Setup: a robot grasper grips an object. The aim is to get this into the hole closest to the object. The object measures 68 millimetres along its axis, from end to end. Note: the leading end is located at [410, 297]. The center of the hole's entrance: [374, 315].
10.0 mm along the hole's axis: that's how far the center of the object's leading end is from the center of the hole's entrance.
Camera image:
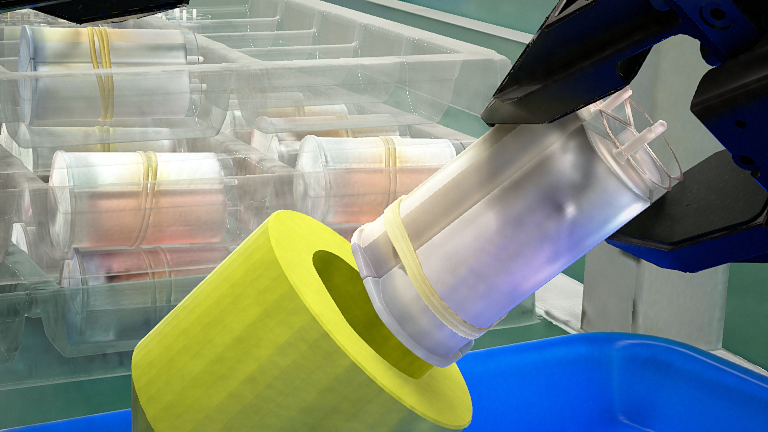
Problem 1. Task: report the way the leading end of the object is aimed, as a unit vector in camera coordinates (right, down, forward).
[-0.71, 0.57, 0.40]
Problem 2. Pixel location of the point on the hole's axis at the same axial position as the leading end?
[405, 286]
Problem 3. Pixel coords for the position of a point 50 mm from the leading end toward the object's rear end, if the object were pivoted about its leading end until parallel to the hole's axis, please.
[575, 145]
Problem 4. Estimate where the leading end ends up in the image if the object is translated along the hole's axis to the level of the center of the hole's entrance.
[379, 326]
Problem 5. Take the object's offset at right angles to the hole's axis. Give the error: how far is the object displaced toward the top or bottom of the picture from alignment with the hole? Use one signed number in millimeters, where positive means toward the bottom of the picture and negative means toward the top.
+2.6 mm
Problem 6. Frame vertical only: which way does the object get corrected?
Toward the top
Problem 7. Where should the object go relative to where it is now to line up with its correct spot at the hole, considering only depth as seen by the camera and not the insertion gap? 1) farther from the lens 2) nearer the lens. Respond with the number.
1
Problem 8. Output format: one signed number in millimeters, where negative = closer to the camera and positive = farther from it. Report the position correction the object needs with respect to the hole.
3.1
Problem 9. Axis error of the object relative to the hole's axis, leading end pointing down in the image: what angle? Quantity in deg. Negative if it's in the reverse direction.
-5
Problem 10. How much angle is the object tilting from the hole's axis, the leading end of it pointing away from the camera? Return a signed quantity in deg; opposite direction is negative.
10
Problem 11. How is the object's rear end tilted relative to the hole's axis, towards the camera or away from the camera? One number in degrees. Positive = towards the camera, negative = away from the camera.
10
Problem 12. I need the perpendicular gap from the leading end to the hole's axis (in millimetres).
4.1 mm
